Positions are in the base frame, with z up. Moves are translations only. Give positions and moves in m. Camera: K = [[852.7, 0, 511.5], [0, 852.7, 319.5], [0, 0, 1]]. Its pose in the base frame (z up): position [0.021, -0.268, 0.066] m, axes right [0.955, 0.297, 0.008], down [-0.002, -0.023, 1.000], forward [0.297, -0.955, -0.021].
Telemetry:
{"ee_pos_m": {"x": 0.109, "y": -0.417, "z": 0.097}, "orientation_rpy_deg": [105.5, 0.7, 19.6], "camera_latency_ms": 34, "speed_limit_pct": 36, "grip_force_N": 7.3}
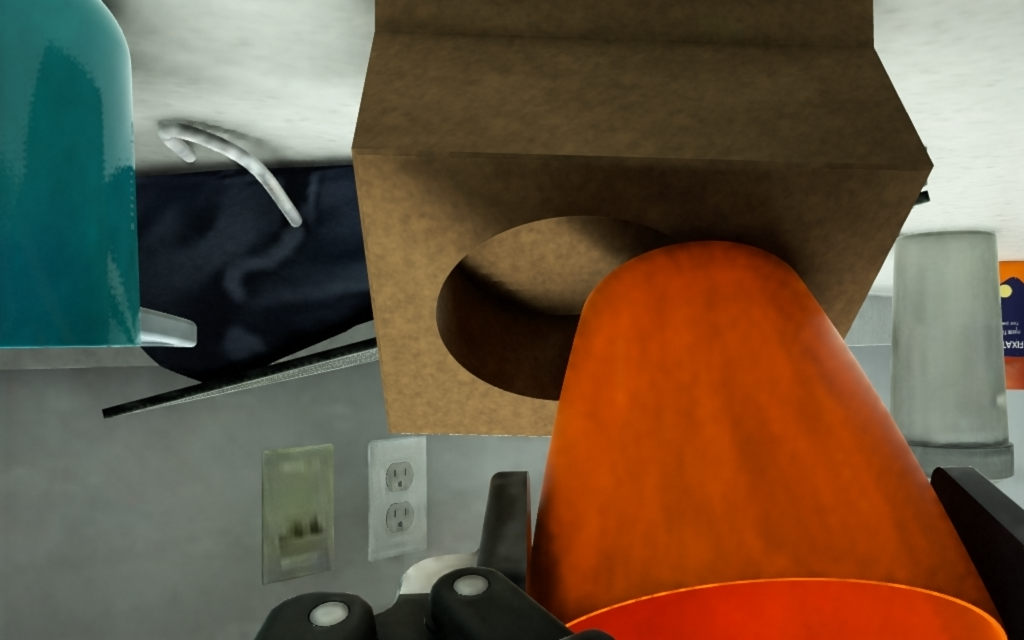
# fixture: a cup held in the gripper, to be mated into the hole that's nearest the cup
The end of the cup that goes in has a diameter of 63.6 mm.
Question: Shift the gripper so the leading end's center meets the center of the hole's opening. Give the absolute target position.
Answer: {"x": 0.085, "y": -0.428, "z": 0.097}
